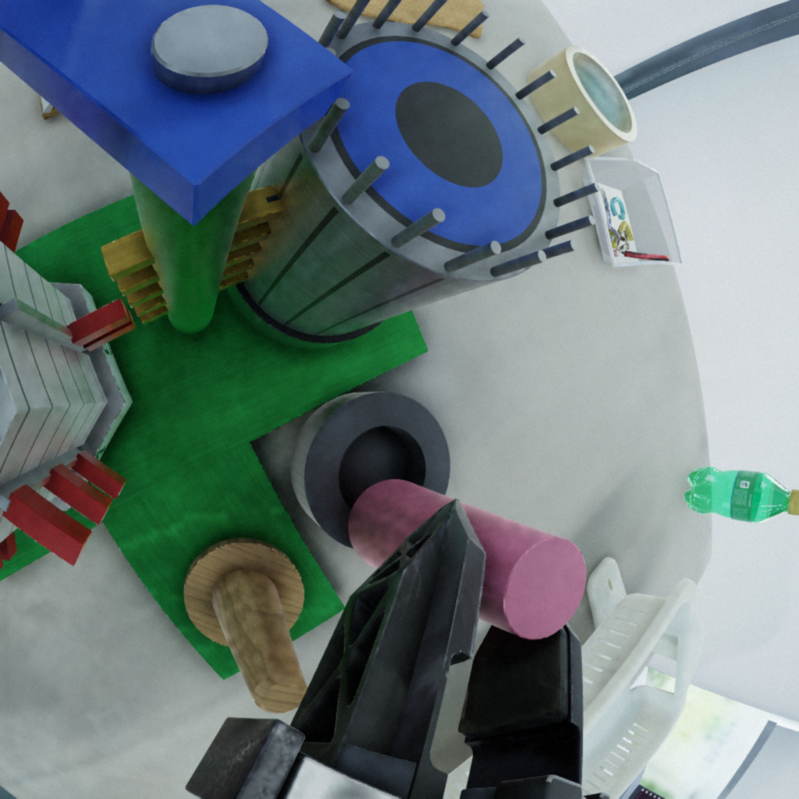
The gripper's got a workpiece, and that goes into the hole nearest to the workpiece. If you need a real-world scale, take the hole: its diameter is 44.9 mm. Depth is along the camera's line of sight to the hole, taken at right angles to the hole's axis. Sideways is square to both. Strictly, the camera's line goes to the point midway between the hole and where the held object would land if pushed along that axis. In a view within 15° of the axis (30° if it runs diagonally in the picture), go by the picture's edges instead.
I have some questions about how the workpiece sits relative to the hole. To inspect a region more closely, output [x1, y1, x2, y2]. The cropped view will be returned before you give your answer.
[230, 300, 620, 690]
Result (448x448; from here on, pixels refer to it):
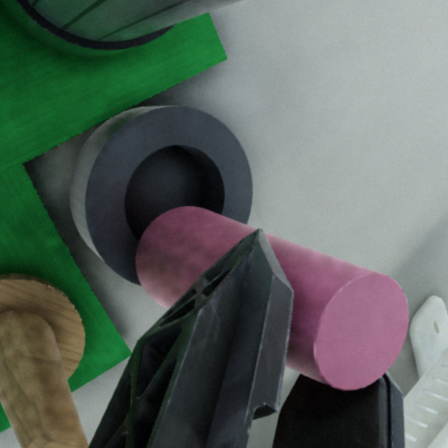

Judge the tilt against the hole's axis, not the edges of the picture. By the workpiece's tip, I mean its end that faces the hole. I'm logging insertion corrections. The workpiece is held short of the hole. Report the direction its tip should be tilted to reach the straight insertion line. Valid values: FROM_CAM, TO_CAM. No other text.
TO_CAM

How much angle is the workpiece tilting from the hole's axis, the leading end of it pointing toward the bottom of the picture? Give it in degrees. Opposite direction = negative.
+3

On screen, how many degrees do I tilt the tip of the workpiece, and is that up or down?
3°, up

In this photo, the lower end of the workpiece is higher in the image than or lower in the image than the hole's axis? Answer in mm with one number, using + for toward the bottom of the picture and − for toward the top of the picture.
+18.9
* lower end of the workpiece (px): (188, 259)
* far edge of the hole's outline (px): (218, 222)
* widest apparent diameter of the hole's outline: 111 px
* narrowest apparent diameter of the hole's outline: 98 px
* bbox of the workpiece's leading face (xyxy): [135, 206, 237, 310]
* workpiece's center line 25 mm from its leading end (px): (212, 270)
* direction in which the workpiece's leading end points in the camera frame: [-0.34, 0.14, 0.93]
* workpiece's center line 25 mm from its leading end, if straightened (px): (222, 279)
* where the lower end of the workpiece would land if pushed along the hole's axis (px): (175, 252)
